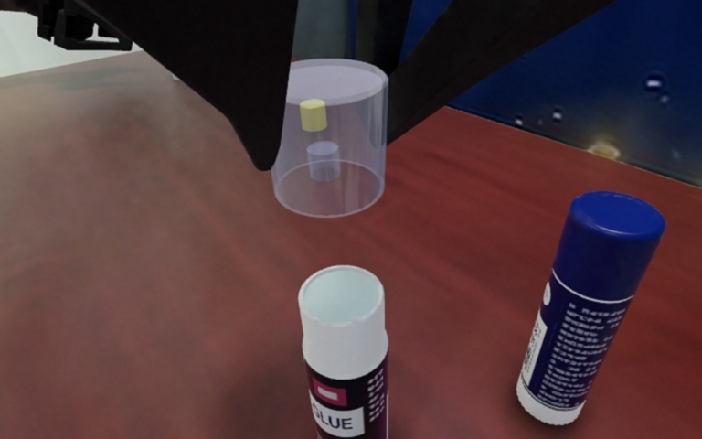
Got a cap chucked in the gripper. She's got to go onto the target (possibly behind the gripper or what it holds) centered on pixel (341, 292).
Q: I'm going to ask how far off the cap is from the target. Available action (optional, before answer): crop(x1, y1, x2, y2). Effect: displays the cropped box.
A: crop(150, 20, 520, 390)
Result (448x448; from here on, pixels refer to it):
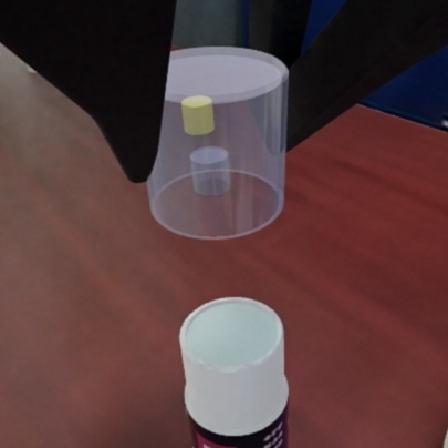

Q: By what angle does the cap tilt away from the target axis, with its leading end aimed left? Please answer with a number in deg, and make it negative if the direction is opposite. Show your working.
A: Leading end at (217, 200)
20 mm back along its center line: (211, 97)
If it were straight, that would be at (208, 96)
The difference has a component of 3.2 px right
At about 6.04 px/mm, that's 3.2 / 6.04 = 0.5 mm
Its top leans asin(0.5 / 20) = 1° that way, so its leading end points left
Answer: 1

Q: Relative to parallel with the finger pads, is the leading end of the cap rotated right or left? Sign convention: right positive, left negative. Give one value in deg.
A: 0

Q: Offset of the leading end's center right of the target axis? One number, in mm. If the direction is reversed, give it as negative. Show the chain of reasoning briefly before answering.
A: Leading end at (217, 200), target at (231, 330)
Gap along the axis ≈ 30.0 mm
Pushed straight on, it lands at (227, 318)
Its miss has a component of 2.8 px left
Scale that way ≈ 4.58 px/mm
Offset = 2.8 / 4.58 = 0.6 mm
Answer: -0.6

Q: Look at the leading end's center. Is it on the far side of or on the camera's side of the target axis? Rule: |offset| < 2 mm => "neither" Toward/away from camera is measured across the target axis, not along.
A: far side

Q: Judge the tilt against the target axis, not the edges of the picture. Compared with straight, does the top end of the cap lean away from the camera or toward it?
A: toward

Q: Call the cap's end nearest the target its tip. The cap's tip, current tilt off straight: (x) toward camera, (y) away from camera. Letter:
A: y

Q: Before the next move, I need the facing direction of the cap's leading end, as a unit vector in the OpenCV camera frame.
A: [0.02, 0.80, 0.59]

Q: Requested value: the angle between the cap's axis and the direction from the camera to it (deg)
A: 58°
